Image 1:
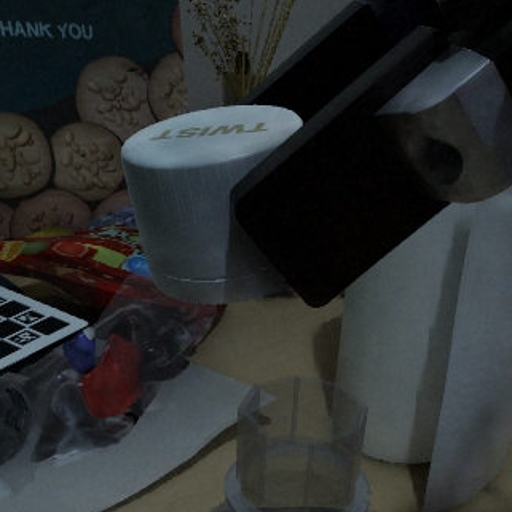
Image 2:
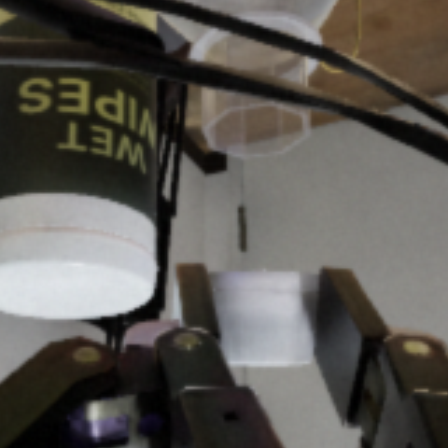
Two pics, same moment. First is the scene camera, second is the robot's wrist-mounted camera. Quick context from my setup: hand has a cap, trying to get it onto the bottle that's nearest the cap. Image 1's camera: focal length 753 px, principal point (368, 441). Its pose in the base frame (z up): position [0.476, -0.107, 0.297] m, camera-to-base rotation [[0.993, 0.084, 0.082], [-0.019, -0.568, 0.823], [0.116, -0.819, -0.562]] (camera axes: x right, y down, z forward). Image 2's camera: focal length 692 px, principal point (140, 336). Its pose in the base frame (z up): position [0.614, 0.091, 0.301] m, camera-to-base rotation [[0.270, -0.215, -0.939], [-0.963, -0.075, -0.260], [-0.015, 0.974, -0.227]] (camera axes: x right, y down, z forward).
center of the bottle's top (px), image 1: (304, 408)
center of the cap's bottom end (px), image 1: (242, 258)
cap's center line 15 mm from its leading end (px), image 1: (222, 173)
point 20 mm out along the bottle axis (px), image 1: (311, 319)
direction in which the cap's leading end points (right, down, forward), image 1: [0.11, 0.77, 0.62]
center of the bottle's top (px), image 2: (256, 132)
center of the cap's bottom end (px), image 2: (253, 276)
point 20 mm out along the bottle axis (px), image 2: (258, 209)
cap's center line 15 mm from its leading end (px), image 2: (252, 335)
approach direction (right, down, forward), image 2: [0.01, -0.97, 0.23]
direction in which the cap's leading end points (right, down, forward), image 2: [0.01, -1.00, -0.01]
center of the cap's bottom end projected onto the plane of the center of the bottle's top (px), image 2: (250, 158)
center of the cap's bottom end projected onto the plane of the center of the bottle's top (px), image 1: (239, 413)

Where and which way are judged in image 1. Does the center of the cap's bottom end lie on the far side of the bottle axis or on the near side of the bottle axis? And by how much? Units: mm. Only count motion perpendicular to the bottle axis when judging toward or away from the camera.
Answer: near side, 3.4 mm

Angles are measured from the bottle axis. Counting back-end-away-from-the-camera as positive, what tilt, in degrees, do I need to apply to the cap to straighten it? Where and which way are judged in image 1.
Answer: 3.4 degrees

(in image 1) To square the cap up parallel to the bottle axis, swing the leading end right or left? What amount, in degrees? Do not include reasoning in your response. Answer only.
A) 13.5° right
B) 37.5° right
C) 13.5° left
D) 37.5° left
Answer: C

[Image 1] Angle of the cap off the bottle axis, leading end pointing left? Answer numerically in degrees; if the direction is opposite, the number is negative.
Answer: -13.5

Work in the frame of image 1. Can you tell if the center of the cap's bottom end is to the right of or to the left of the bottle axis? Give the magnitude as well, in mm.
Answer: left, 13.0 mm

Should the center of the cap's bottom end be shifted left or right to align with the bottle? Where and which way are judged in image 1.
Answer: right
